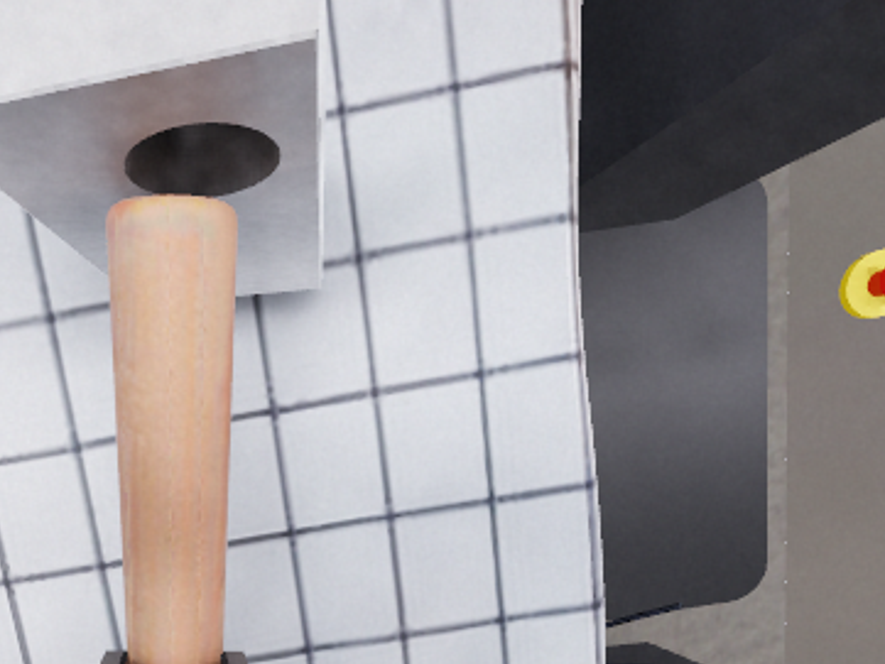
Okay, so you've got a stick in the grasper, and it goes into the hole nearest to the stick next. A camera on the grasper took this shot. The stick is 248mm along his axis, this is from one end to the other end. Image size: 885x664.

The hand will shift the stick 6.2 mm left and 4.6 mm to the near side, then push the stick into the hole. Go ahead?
No. That move goes the wrong way. Tilt the stick's rear end 13.3 degrees to the near side, pivoting on its leading end. Move the stick 6.2 mm right and 4.6 mm to the near side. Then slide it straight in.
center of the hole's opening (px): (201, 165)
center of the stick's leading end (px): (170, 202)
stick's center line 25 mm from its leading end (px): (171, 333)
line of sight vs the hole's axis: 65.1 degrees
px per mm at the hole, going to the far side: 2.6
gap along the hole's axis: 4.5 mm
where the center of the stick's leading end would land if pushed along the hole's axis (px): (170, 178)
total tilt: 13.3 degrees
